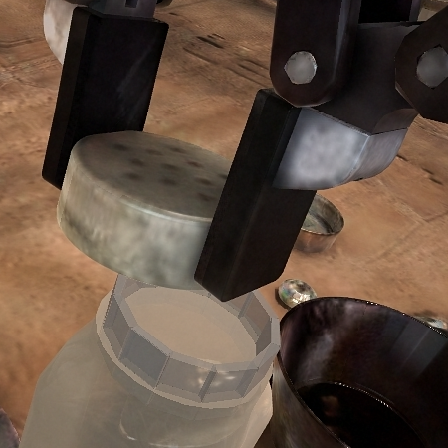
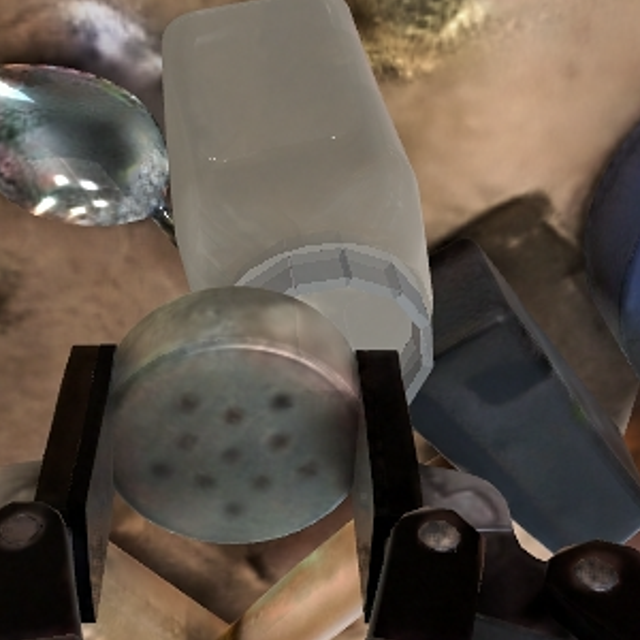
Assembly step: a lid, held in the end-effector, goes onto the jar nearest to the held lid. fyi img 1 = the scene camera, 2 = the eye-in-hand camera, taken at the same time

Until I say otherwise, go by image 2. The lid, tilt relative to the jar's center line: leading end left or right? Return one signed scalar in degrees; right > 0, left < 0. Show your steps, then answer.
Leading end at [233, 387]
10 mm back along its center line: [233, 426]
If it were straight, that would be at [239, 430]
The difference has a component of 5.3 px left
At about 6.45 px/mm, that's 5.3 / 6.45 = 0.8 mm
Its rear end leans asin(0.8 / 10) = 5° that way, so its leading end points right
So: +5
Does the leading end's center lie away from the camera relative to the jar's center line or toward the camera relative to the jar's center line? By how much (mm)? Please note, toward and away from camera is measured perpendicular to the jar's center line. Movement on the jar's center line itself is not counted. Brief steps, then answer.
Image 2: leading end at [233, 387], jar at [331, 363]
Image 1: leading end at [151, 237], jar at [198, 306]
Let g be the gap along the axis, d the offset away from image 2's camera, and s the offset to the right in image 2
s ≈ -16.5 mm
In image 2 it looks 0.2 mm out along the axis: 0.66 g + 0.75 d + 0.04 s = 0.2
In image 1 it looks 9.0 mm out along the axis: 0.8 g - 0.57 d - 0.17 s = 9.0
Solving: g = 5.3 mm, d = -3.5 mm
So: toward, 3.5 mm
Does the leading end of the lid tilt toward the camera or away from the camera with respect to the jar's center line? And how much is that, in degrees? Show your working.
Leading end at [233, 387]
10 mm back along its center line: [233, 426]
If it were straight, that would be at [239, 430]
The difference has a component of 4.5 px toward the camera
At about 4.73 px/mm, that's 4.5 / 4.73 = 1.0 mm
Its rear end leans asin(1.0 / 10) = 6° that way, so its leading end points away from the camera
So: away, 6 degrees
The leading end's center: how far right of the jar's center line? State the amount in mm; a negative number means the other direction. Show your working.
Leading end at [233, 387], jar at [331, 363]
Gap along the axis ≈ 5.2 mm
Pushed straight on, it lands at [231, 366]
Its miss has a component of 99.2 px left
Scale that way ≈ 6.02 px/mm
Offset = 99.2 / 6.02 = 16.5 mm
So: -16.5
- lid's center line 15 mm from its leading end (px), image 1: [171, 173]
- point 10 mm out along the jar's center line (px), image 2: [341, 403]
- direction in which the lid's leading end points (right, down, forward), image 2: [-0.02, -0.50, 0.87]
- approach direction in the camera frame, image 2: [-0.12, -0.56, 0.82]
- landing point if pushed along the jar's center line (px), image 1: [143, 256]
